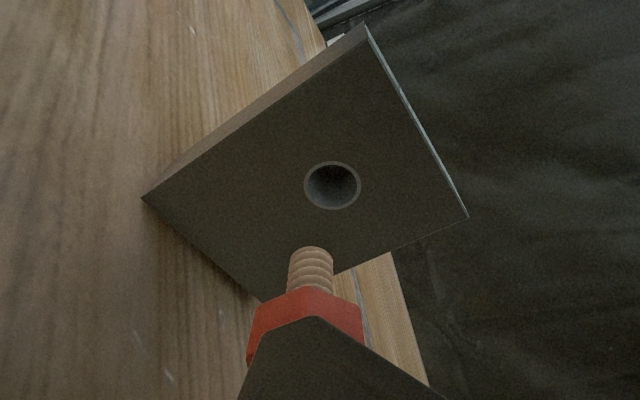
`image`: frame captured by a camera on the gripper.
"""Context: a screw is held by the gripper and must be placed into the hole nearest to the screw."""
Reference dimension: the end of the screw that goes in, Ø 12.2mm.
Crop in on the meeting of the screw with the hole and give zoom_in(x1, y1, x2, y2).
zoom_in(250, 120, 470, 340)
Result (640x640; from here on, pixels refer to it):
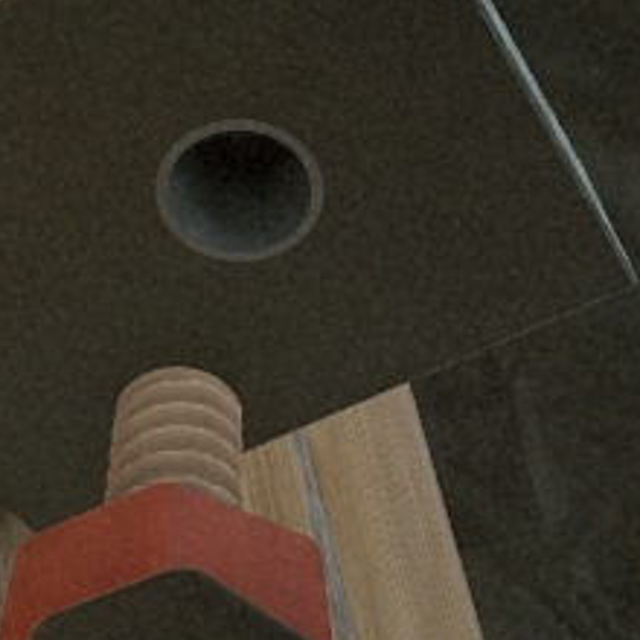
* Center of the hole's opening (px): (239,193)
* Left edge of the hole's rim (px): (166,187)
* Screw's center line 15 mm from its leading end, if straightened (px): (164,536)
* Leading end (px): (178,409)
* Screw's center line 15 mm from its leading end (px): (173,530)
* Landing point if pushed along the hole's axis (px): (199,218)
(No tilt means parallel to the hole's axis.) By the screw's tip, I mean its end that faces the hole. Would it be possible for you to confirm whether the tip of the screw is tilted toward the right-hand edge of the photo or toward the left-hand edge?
It is tilted toward the left-hand edge.
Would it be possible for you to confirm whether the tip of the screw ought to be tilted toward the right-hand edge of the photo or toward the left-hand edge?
It ought to be tilted toward the right-hand edge.
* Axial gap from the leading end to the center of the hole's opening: 33 mm
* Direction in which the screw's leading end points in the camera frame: [0.01, -0.53, 0.85]
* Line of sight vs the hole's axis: 33°
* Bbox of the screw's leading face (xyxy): [116, 360, 241, 455]
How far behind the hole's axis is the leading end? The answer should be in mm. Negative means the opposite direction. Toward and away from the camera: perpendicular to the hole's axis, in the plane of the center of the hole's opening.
4
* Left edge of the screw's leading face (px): (116,406)
